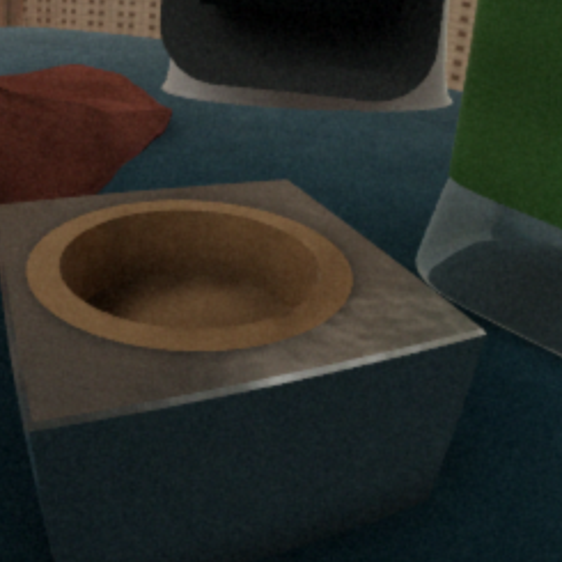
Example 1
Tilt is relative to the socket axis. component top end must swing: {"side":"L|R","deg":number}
{"side":"R","deg":4}
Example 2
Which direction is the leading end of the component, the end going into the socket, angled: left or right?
right
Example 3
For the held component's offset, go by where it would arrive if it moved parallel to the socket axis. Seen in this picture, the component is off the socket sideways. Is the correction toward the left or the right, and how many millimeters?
Toward the left, 12 mm
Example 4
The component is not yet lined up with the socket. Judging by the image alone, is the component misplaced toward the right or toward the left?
Toward the right
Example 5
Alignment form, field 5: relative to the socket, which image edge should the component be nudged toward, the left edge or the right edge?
Left edge
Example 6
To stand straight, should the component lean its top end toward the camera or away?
toward
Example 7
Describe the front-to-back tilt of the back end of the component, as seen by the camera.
Leaning away from the camera
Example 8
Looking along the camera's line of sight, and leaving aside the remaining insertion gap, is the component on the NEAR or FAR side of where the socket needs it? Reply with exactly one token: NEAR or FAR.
NEAR
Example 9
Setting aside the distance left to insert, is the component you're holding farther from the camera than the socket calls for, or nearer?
Nearer
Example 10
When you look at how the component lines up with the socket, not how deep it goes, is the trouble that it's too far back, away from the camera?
No
